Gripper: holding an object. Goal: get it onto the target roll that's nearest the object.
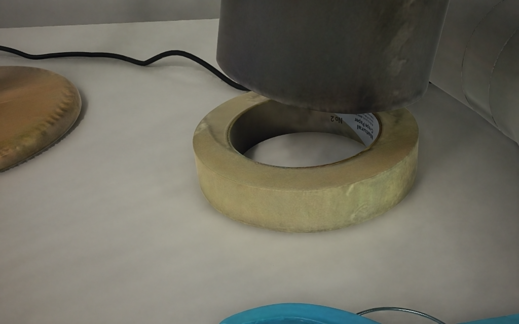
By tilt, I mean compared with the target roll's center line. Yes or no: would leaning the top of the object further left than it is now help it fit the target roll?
yes
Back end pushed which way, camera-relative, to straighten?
Toward the camera.
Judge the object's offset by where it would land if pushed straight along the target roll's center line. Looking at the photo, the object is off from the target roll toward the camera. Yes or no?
Yes
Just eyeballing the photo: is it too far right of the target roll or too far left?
It's too far right.
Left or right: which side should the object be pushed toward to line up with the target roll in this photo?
left
